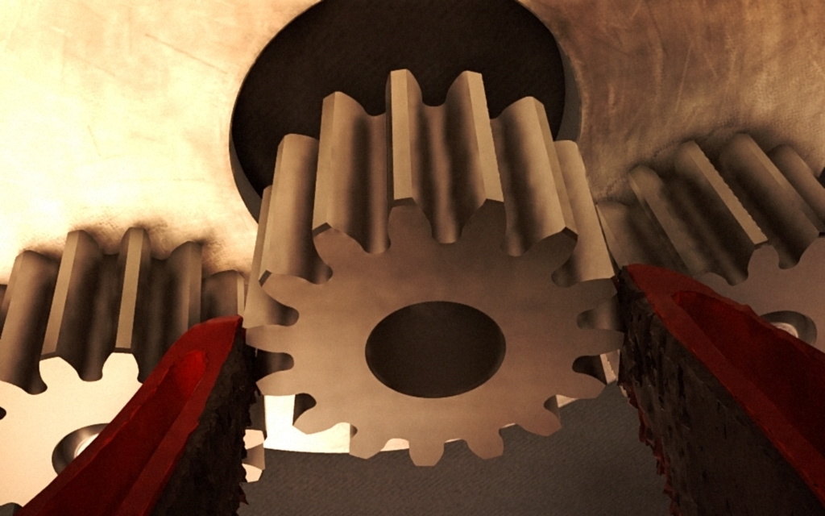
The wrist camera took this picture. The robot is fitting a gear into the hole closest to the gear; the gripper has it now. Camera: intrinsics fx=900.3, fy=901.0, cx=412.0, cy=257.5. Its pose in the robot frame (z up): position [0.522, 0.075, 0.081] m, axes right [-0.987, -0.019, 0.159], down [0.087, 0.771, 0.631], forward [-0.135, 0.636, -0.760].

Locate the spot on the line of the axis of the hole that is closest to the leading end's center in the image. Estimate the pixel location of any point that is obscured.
[427, 206]
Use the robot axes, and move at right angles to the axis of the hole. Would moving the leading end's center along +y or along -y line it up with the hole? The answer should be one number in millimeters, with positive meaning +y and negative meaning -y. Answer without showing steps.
-1
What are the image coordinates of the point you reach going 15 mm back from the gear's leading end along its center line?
[431, 286]
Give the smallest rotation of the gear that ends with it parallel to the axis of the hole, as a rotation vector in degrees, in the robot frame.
[1, -7, 0]
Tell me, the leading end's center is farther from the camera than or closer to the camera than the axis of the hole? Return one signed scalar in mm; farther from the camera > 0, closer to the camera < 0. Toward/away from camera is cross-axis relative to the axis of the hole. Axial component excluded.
0
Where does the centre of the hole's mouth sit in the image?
[409, 146]
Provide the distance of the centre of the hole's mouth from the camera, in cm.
13.1 cm
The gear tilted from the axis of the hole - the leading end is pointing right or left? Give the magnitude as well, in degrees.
7° right
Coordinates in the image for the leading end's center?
[425, 209]
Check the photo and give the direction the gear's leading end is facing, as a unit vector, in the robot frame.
[-0.13, -0.02, -0.99]
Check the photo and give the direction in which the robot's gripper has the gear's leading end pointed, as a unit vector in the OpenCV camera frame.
[-0.03, -0.65, 0.76]
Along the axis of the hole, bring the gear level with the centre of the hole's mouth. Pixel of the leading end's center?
[408, 149]
